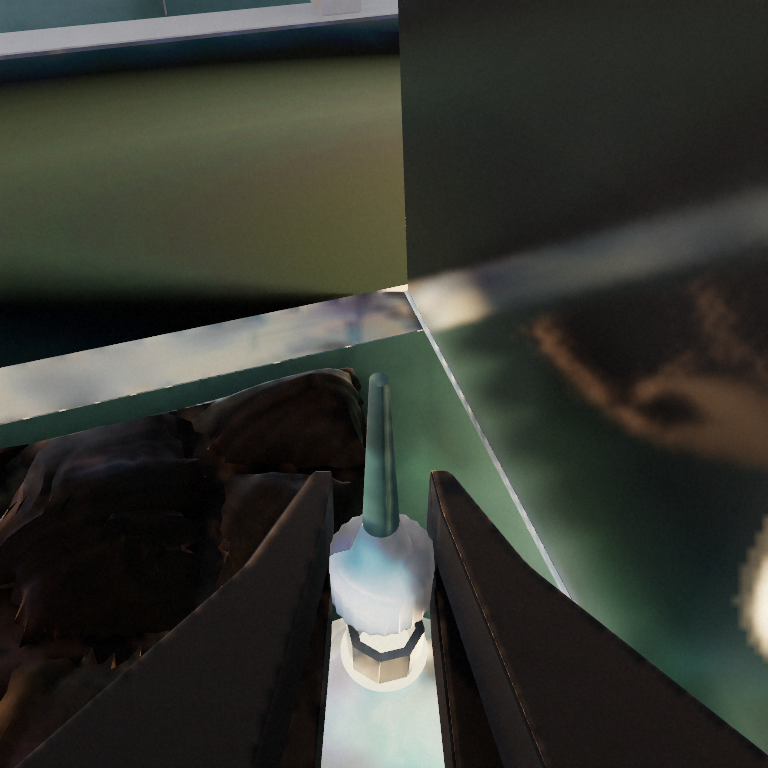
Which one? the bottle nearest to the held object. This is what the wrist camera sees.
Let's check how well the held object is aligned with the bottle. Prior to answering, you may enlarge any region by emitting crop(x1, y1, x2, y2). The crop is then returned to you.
crop(160, 310, 540, 690)
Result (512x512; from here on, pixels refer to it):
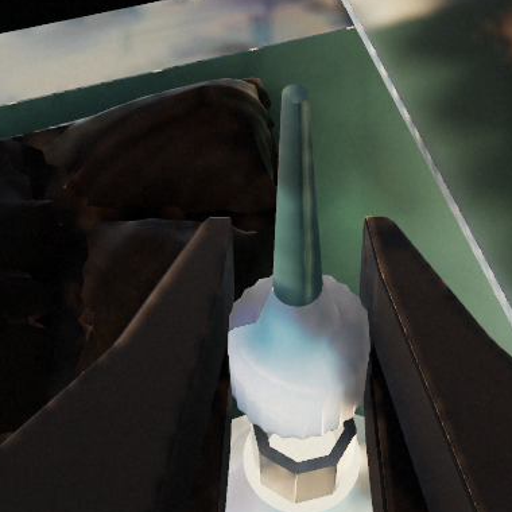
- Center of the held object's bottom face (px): x=298, y=374
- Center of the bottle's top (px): x=303, y=423
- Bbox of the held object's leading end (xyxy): [228, 313, 369, 441]
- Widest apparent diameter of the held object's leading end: 141 px
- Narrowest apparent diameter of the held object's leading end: 128 px
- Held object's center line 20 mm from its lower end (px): x=297, y=276
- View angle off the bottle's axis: 27 degrees
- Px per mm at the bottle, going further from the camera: 8.0
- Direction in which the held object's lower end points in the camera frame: [0.01, 0.69, 0.72]
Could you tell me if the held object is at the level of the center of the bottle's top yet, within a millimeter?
No
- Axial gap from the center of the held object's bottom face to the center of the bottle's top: 4.2 mm
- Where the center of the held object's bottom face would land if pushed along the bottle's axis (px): x=298, y=392
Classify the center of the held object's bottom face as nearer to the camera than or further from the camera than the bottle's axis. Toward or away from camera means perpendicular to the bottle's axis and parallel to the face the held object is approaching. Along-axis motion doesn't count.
Further
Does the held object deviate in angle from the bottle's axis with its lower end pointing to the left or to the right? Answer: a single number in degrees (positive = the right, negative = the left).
1
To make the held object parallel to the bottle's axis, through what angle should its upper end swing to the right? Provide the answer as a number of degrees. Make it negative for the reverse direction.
1
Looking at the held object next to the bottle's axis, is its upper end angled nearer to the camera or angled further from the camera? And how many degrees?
1 degree nearer
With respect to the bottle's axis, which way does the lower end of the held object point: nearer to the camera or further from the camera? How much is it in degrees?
1 degree further
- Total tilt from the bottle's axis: 2 degrees
